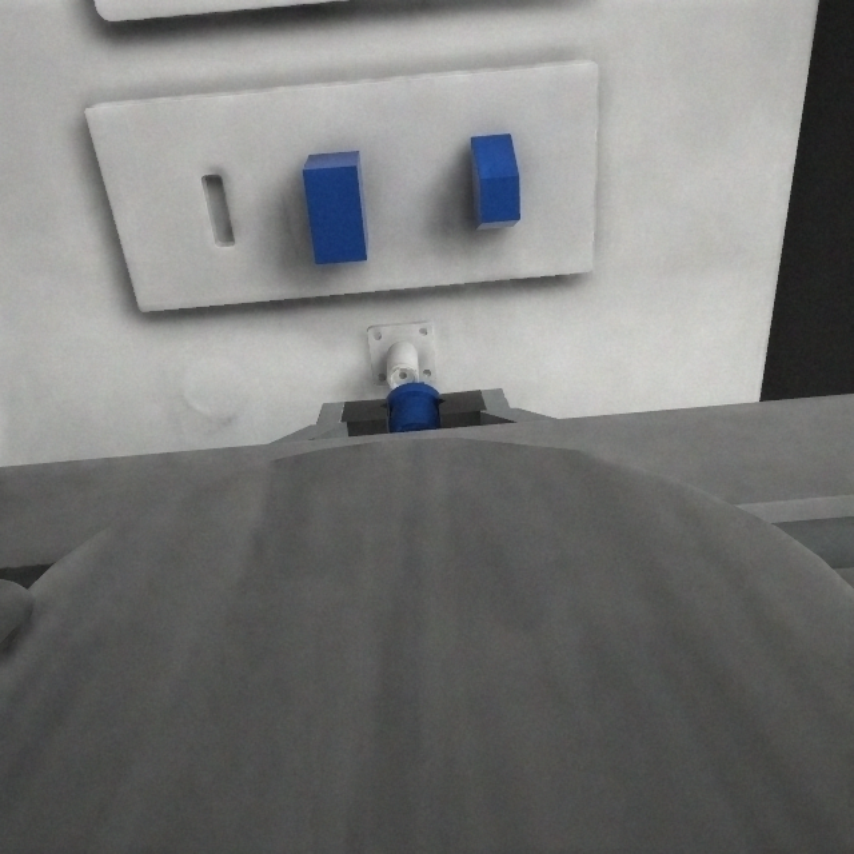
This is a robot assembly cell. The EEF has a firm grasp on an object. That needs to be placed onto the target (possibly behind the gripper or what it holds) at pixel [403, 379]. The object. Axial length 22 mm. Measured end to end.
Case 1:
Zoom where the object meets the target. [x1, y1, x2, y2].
[360, 300, 540, 480]
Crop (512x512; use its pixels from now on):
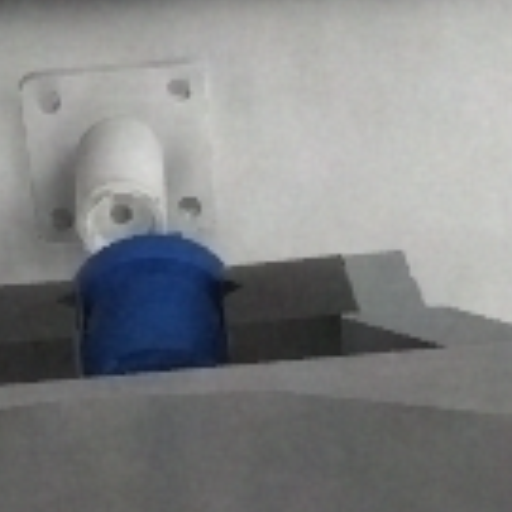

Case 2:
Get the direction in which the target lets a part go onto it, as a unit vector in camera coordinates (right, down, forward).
[-0.04, -0.50, 0.86]

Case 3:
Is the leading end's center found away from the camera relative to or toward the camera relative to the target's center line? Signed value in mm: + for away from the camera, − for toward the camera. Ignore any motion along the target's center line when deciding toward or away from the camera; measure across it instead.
-4.2

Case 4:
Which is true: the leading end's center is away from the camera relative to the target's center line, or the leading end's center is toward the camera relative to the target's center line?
Toward

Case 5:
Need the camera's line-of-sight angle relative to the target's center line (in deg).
27°

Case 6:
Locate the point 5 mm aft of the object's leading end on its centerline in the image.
(154, 336)

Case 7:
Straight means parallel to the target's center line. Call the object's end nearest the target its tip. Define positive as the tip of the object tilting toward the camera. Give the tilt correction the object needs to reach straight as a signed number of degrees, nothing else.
-9

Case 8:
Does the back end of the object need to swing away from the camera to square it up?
No

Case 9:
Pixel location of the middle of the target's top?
(121, 225)

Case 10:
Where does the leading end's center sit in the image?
(152, 298)

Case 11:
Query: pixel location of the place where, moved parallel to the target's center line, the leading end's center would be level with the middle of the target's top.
(146, 182)

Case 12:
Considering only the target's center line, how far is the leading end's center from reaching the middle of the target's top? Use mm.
21.7 mm

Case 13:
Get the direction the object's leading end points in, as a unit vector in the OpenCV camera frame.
[-0.05, -0.63, 0.78]

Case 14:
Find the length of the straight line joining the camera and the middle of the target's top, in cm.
20.6 cm

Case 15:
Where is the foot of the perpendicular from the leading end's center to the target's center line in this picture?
(125, 344)
